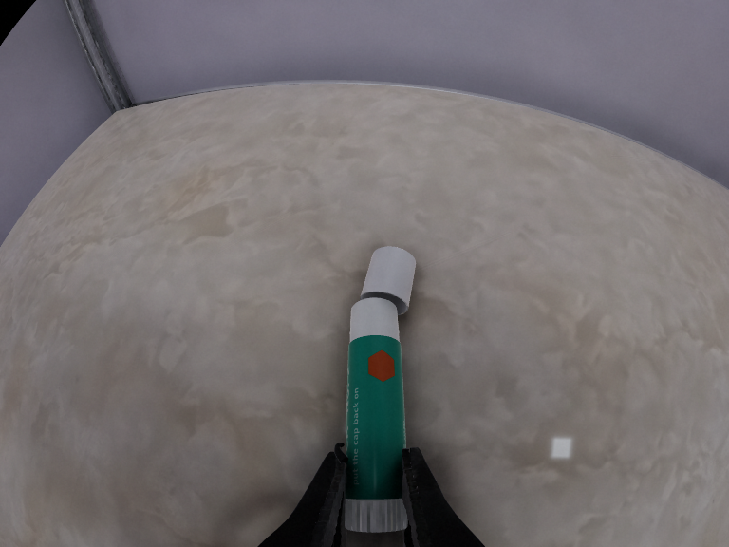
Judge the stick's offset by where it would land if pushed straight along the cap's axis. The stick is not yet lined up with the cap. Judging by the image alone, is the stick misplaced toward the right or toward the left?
Toward the left
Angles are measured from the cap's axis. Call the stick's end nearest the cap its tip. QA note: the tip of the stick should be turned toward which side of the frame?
Right
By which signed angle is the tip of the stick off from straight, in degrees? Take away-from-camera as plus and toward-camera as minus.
+8°
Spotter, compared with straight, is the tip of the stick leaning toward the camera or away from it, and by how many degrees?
Away from the camera, 8°
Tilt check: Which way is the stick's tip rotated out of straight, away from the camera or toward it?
The tip is rotated 8° away from the camera.
